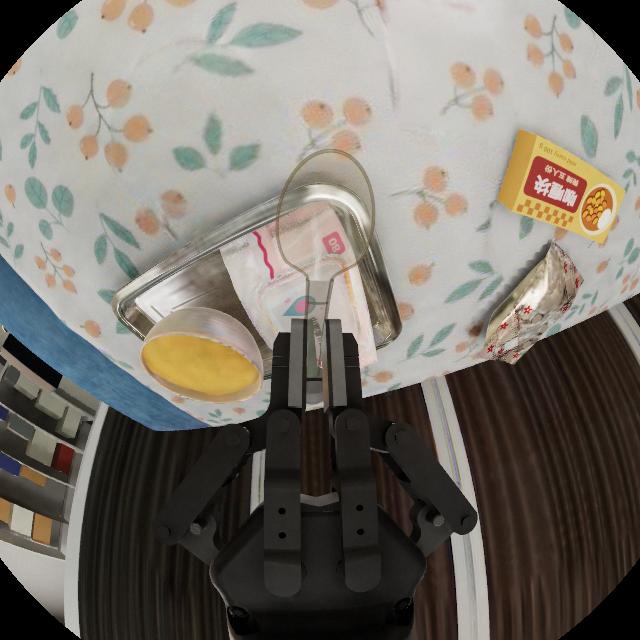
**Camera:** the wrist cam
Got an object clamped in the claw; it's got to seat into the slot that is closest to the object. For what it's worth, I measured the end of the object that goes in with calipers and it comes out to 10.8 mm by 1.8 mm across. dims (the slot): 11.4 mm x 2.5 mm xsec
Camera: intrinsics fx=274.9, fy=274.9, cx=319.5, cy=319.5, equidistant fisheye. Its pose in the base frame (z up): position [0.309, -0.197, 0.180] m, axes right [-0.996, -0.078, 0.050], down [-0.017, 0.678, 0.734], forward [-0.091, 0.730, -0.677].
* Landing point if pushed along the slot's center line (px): (309, 378)

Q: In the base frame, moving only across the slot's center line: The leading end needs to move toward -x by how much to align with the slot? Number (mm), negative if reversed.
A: 2
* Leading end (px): (309, 377)
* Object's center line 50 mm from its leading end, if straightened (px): (315, 322)

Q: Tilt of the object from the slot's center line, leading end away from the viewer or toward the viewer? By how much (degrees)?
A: Away, 7.4°

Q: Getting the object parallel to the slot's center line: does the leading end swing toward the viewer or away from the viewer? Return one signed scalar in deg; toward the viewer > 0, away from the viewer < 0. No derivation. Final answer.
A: 7.4

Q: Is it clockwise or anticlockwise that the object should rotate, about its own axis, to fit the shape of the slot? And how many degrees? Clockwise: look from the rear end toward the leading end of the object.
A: Anticlockwise, 1.3°
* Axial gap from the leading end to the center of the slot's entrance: 2 mm

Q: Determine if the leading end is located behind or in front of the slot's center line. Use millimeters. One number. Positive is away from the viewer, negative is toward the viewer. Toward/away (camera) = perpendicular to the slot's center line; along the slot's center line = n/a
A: 0

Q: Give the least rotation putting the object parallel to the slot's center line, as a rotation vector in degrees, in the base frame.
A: [7, 0, -1]

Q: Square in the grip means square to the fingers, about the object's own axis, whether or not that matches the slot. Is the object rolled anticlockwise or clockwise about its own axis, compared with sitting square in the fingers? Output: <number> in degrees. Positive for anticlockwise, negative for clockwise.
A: -0.1

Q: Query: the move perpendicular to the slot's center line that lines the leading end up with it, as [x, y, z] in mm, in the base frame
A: [-2.1, 0.0, 0.5]

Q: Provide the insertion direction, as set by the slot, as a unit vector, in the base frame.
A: [0.00, 1.00, 0.00]
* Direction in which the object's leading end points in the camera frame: [-0.07, 0.58, 0.81]
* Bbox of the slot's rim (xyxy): [303, 377, 322, 381]

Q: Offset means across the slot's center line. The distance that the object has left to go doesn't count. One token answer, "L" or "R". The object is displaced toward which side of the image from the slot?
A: L

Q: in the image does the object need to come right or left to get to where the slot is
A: right
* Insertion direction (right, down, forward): [-0.08, 0.68, 0.73]
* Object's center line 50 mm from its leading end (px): (314, 333)
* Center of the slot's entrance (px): (313, 379)
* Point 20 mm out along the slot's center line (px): (315, 361)
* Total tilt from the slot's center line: 7.4°
